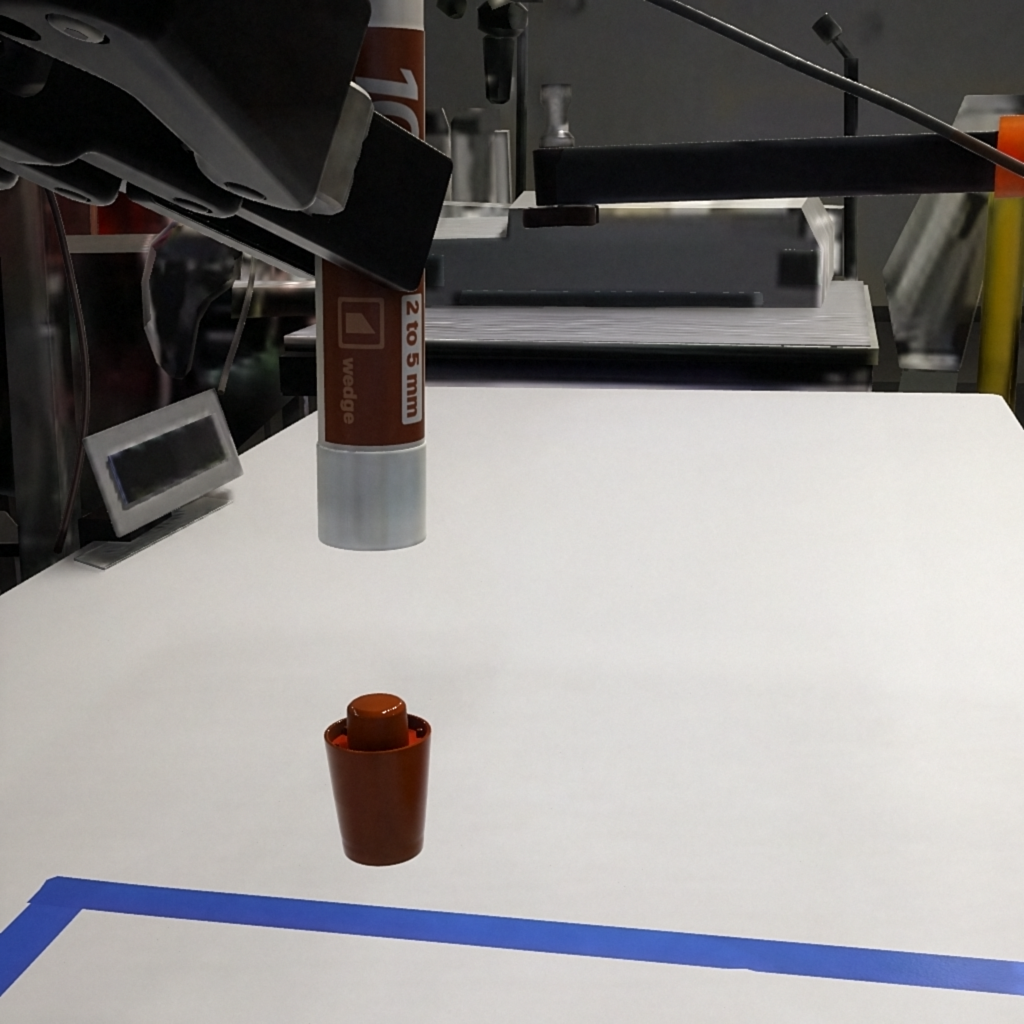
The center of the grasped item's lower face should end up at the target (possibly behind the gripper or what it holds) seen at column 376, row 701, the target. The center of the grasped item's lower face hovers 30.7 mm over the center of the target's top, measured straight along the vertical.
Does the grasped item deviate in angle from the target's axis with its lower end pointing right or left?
Left
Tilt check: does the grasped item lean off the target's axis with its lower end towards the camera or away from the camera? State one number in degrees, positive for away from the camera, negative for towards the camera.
-0.4
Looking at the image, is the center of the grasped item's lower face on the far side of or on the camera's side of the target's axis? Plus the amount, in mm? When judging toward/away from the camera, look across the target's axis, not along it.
Camera's side, 3.7 mm
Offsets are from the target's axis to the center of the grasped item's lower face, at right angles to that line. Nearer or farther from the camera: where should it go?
farther
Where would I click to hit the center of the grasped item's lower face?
(372, 537)
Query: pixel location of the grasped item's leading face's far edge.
(371, 524)
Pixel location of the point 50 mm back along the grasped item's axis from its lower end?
(369, 235)
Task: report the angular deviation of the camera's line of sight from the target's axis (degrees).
68.7 deg
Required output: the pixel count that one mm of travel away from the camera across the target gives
2.1
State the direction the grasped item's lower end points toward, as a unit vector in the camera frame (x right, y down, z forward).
[-0.01, 0.97, 0.24]
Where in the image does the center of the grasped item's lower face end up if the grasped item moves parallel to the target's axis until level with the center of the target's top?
(380, 709)
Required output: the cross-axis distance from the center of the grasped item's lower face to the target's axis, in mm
3.7 mm
